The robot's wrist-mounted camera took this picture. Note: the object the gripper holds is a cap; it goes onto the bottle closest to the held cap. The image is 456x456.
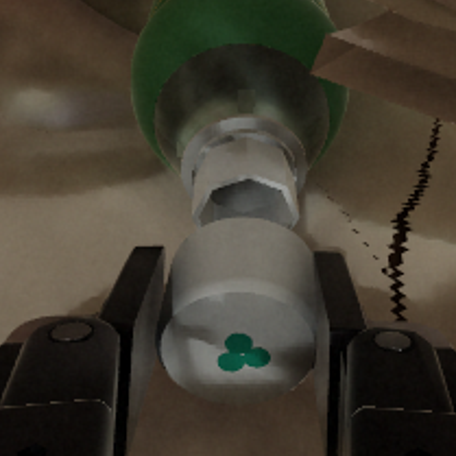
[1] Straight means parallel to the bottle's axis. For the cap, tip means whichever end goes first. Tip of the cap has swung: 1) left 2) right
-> 2

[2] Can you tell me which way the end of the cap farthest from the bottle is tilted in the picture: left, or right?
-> Left

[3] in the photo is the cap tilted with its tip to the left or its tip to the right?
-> right

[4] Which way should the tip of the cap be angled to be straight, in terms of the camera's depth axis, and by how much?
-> Toward the camera, 2°
